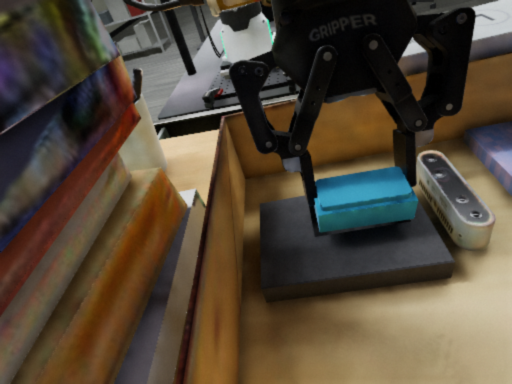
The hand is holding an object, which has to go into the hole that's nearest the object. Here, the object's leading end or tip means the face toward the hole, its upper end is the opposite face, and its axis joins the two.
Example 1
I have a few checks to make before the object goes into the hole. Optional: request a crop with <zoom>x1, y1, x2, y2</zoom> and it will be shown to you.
<zoom>290, 110, 490, 310</zoom>
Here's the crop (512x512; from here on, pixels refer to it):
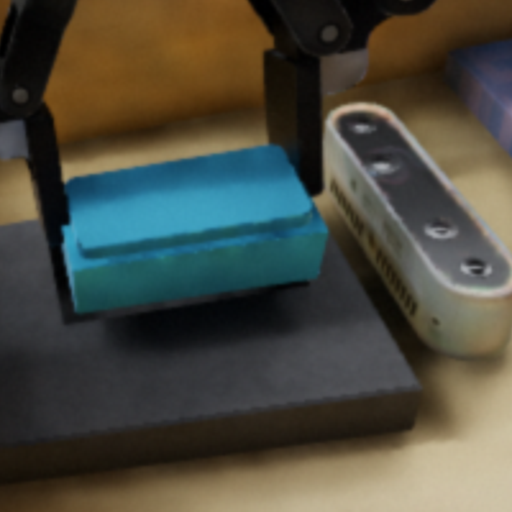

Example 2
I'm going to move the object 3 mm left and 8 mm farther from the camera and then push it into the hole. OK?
No. Swing the object's upper end 3 degrees left and 6 degrees farther from the camera, pivoting on its leading end. Then make that move, and slide it straight in.

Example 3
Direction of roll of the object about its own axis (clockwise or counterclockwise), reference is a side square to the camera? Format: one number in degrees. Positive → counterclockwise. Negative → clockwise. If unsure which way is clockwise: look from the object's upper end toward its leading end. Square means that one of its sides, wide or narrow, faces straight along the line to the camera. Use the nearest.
16

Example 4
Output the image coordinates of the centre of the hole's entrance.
(168, 260)

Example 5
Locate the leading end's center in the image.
(179, 252)

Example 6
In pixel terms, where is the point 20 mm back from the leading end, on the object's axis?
(182, 204)

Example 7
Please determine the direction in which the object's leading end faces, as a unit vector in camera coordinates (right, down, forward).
[0.20, 0.67, 0.71]

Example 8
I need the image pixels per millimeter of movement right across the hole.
3.5

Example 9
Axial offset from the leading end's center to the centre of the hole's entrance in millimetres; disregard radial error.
12 mm

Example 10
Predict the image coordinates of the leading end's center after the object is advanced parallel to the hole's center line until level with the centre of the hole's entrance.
(181, 280)

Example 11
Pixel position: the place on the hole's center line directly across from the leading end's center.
(167, 232)
